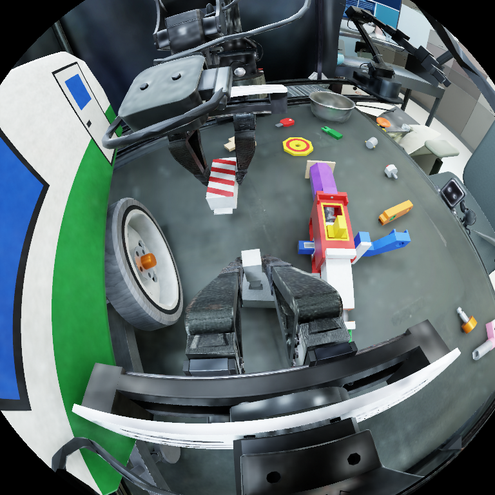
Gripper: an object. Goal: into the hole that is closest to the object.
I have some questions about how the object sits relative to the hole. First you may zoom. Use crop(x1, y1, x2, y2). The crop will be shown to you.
crop(200, 240, 300, 340)
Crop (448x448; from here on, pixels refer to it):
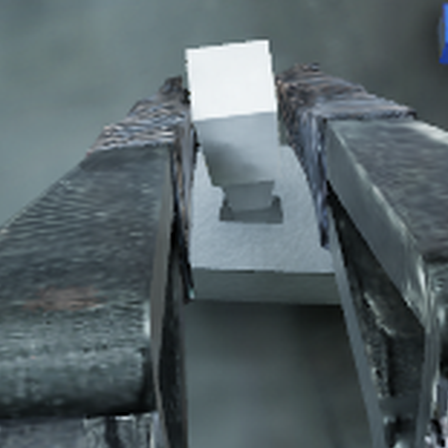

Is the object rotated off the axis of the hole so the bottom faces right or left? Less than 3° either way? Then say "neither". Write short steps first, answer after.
Bottom at (250,201)
50 mm back along its center line: (236,117)
If it were straight, that would be at (229,120)
The difference has a component of 7.5 px right
At about 5.98 px/mm, that's 7.5 / 5.98 = 1.3 mm
Its upper end leans asin(1.3 / 50) = 1° that way, so its bottom points left
Answer: neither

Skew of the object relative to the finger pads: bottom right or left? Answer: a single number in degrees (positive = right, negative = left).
4

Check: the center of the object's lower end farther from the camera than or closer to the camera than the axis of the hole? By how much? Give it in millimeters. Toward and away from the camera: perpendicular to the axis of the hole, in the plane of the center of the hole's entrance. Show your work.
Bottom at (250,201), hole at (251,209)
Gap along the axis ≈ 12.9 mm
Pushed straight in, it lands at (254,216)
Its miss has a component of 7.5 px closer to the camera
Scale that way ≈ 4.11 px/mm
Offset = 7.5 / 4.11 = 1.8 mm
Answer: closer, 1.8 mm
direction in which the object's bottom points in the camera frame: [0.08, 0.45, 0.89]
